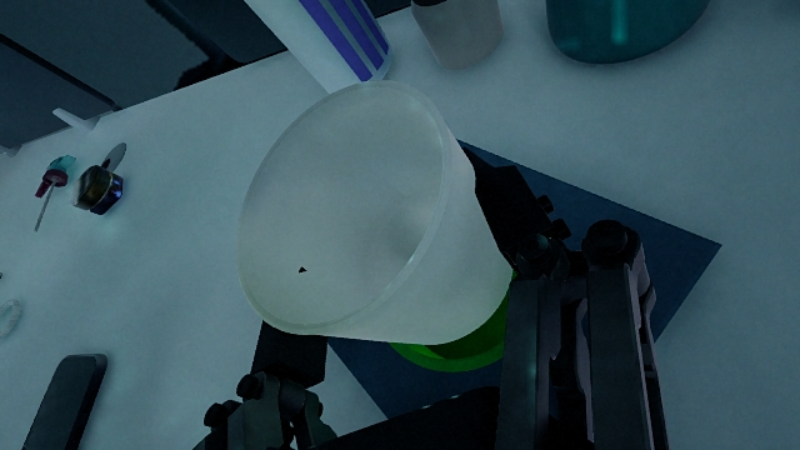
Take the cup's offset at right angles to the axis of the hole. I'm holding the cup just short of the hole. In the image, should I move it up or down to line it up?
down
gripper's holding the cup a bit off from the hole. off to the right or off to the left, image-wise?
to the left
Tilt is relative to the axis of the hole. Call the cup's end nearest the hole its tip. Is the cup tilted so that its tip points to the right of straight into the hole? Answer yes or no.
yes
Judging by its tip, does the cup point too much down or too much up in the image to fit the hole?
up
